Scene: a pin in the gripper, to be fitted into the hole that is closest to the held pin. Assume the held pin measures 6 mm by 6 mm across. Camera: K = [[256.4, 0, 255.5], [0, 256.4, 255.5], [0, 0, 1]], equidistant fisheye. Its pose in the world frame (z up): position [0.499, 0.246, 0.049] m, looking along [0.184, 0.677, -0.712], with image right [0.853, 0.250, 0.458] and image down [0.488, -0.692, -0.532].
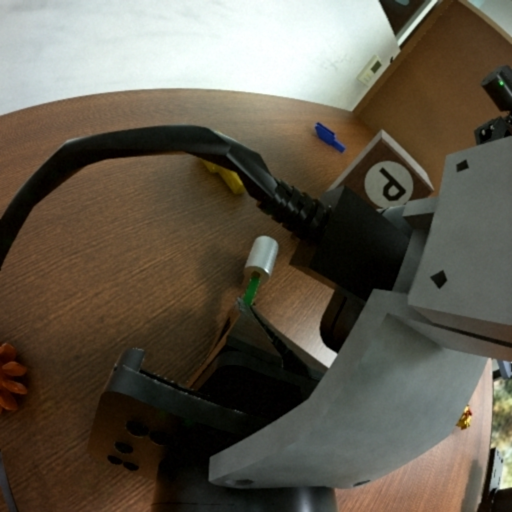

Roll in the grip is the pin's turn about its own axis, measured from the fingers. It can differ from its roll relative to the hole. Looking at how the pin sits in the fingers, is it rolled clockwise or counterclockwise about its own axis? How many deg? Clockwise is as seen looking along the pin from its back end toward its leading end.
Hard to tell from this view: somewhere between 3.0 degrees clockwise and 39.0 degrees counterclockwise. I'd look again from closer, or from another side.
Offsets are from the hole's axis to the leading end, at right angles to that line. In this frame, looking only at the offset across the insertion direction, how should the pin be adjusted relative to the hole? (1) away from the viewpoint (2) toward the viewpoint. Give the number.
2
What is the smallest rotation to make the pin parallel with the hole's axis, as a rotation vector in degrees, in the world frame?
[-5, 0, 0]
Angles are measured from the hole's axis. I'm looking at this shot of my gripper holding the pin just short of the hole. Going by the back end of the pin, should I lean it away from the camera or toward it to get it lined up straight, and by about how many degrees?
Toward the camera, 5.1°
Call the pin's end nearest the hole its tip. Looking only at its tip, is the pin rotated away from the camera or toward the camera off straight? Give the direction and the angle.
Toward the camera, 5.1°
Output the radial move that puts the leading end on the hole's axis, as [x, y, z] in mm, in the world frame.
[-1.2, 0.0, 3.1]
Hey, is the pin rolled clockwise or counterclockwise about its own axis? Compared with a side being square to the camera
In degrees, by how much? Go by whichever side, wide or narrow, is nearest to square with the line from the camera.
Can't tell exactly from this view: somewhere between 37.0 degrees clockwise and 5.0 degrees counterclockwise. I'd look again from closer, or from another side.
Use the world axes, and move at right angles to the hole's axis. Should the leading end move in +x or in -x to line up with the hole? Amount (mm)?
-x, 1.2 mm
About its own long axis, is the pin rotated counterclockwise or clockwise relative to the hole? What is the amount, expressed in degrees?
Can't tell exactly from this view: somewhere between 13.0 degrees clockwise and 29.0 degrees counterclockwise. I'd look again from closer, or from another side.
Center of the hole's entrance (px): (256, 275)
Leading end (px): (255, 278)
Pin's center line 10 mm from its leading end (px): (251, 290)
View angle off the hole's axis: 51.4 degrees
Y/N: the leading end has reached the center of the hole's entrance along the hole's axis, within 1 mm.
Yes
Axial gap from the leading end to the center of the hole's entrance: 0.2 mm
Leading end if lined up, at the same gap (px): (256, 275)
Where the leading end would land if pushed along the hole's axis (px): (255, 278)
